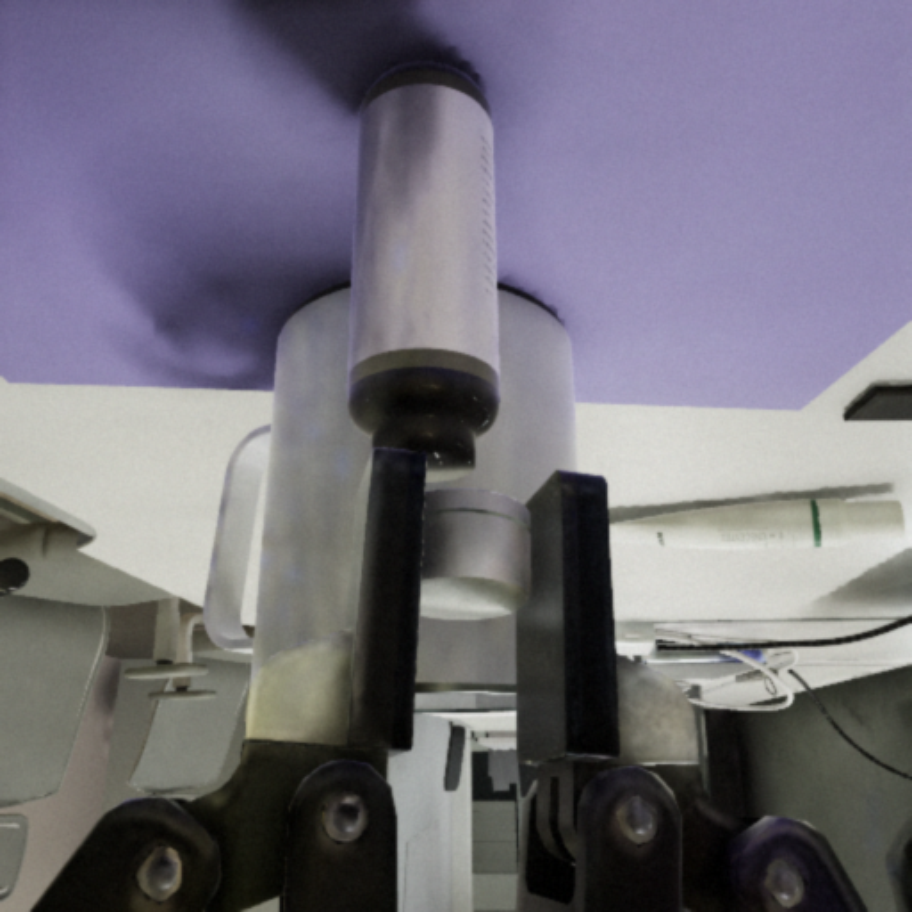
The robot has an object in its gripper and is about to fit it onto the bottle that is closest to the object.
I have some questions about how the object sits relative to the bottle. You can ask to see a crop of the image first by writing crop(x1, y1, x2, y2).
crop(310, 380, 610, 680)
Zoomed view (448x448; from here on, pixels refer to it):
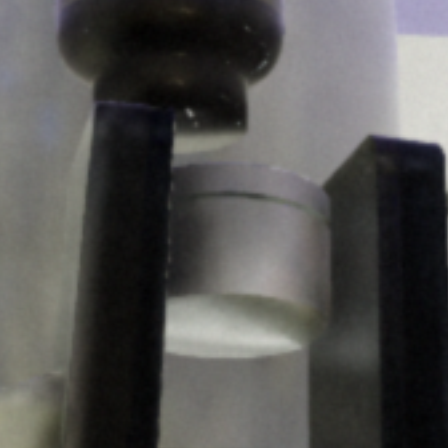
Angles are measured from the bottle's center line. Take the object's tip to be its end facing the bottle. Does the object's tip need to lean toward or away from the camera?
It needs to lean toward the camera.
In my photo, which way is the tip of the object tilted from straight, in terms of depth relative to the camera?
Away from the camera
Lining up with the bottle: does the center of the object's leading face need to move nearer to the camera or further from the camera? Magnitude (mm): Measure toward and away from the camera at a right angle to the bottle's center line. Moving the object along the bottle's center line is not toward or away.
Nearer, 3.3 mm
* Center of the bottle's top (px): (169, 129)
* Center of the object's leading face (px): (226, 204)
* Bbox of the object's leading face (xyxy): [121, 160, 330, 242]
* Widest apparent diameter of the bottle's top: 157 px
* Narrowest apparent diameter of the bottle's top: 52 px
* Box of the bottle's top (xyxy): [90, 102, 247, 153]
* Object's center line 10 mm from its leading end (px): (225, 296)
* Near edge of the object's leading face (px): (228, 160)
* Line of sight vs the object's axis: 67°
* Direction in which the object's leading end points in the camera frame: [0.01, -0.89, 0.46]
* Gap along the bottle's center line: 7.1 mm
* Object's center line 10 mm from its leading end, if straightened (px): (226, 300)
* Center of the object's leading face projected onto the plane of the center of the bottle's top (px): (225, 139)
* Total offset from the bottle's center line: 6.7 mm
